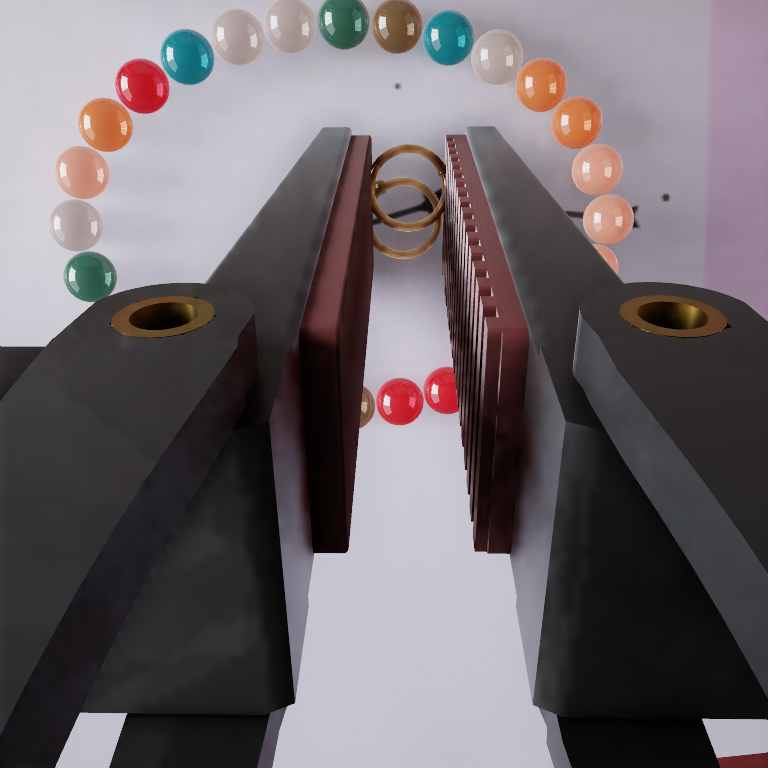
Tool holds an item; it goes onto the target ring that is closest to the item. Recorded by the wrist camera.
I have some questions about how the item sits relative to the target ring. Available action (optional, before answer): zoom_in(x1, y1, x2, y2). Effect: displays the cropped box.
zoom_in(330, 120, 560, 350)
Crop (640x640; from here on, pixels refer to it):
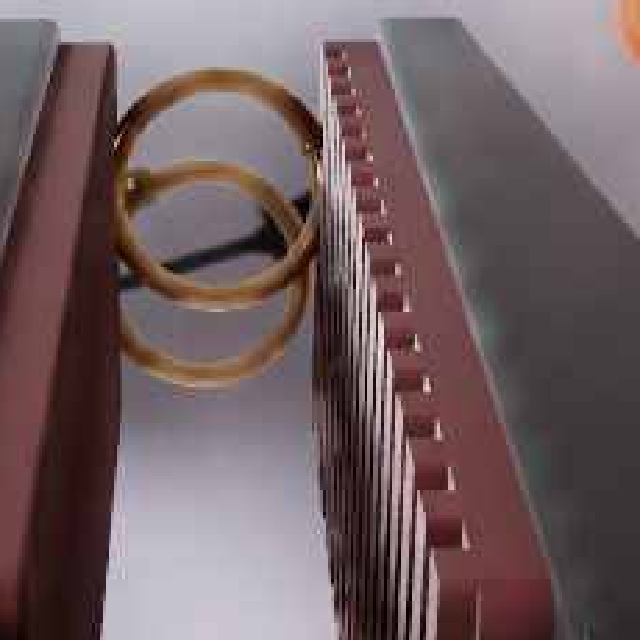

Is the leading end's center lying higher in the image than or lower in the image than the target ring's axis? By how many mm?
higher, 4 mm

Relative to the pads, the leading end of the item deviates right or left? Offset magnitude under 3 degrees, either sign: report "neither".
neither
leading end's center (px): (224,187)
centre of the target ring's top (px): (200,267)
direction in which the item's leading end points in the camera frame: [0.02, -0.24, 0.97]
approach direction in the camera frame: [-0.07, -0.19, 0.98]
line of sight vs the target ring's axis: 5 degrees
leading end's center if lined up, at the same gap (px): (207,266)
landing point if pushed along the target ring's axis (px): (216,191)
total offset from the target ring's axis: 4 mm
